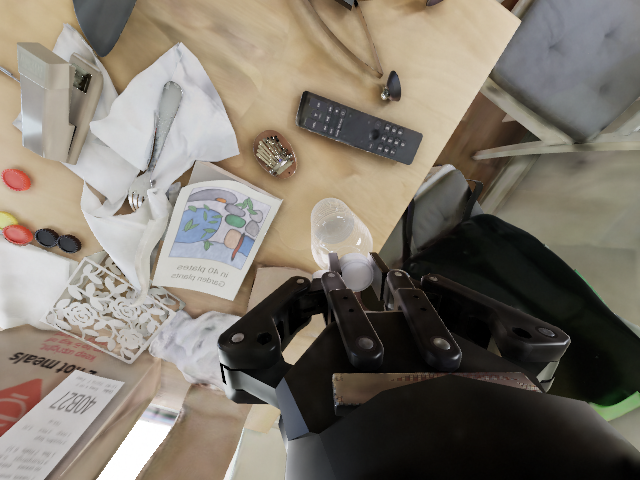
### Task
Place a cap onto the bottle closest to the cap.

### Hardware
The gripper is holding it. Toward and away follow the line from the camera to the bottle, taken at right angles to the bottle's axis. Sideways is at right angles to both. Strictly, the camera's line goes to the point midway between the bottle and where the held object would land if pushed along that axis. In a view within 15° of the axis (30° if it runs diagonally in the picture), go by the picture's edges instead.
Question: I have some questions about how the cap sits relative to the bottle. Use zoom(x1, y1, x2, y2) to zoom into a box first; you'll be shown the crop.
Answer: zoom(300, 200, 400, 300)
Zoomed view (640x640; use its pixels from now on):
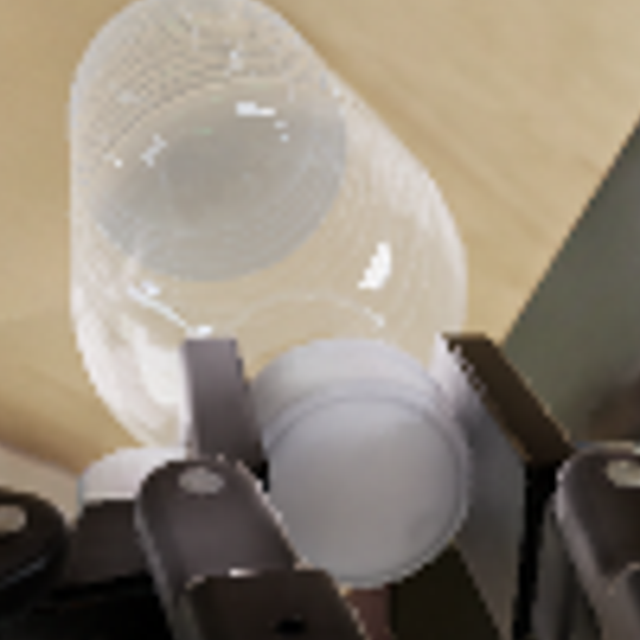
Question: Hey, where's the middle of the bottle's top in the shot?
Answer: [304, 390]
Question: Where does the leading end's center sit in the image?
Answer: [339, 444]
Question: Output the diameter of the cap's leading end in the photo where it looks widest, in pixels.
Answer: 232
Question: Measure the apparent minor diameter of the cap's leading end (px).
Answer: 207
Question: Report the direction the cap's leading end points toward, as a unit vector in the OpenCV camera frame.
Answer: [-0.02, -0.31, 0.95]
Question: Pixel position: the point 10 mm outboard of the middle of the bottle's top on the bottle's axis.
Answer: [317, 423]
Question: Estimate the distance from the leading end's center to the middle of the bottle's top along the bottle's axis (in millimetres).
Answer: 14.2
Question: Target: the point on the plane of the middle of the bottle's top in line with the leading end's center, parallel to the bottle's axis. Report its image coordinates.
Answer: [319, 396]
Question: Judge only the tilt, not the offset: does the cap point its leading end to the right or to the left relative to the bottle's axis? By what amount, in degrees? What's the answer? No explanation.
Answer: 1 degree right
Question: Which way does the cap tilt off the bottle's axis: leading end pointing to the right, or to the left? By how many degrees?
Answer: 1 degree right
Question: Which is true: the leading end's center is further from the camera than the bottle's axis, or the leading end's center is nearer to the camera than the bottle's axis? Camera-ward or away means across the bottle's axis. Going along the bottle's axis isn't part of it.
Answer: further
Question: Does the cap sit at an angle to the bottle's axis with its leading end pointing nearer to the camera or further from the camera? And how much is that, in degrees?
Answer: 1 degree further
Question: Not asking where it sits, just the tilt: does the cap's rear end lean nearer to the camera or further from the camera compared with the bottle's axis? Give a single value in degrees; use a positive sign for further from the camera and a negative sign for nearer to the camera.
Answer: -1
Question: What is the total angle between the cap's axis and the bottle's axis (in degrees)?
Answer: 1
